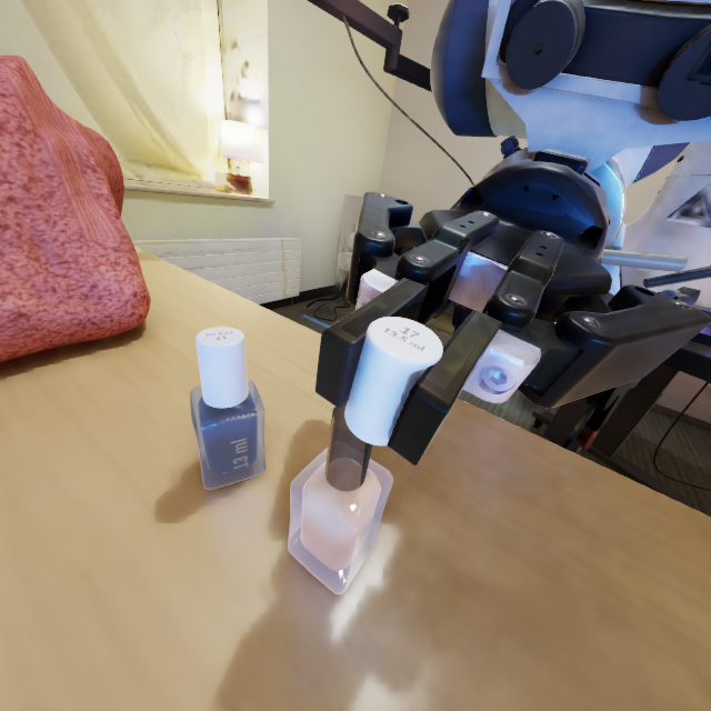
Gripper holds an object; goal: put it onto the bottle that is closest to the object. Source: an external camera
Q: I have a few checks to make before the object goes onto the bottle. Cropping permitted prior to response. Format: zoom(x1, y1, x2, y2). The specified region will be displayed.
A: zoom(270, 290, 470, 490)
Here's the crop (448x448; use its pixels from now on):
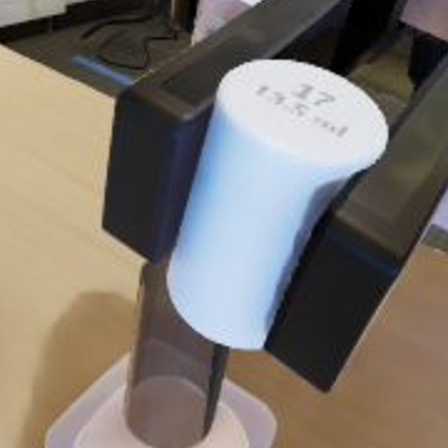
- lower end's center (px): [237, 287]
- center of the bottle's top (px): [192, 278]
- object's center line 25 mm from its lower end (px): [297, 125]
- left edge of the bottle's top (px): [140, 267]
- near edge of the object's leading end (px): [226, 346]
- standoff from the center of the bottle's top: 2.0 mm
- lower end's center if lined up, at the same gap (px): [194, 265]
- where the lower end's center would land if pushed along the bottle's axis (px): [234, 300]
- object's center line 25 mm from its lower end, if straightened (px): [278, 100]
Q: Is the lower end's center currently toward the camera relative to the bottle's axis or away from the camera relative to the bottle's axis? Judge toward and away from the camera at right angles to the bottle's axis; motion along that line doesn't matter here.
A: toward
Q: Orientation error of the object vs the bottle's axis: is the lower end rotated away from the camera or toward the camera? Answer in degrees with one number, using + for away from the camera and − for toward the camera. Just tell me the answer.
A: 9
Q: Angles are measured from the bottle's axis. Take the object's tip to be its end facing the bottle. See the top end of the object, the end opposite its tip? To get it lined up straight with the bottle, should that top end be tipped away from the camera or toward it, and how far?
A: Away from the camera, 9 degrees.
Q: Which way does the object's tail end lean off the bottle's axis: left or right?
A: right
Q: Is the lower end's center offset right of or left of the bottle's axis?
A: right
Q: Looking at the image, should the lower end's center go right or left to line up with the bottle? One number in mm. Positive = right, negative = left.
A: -5.6
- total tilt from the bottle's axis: 10°
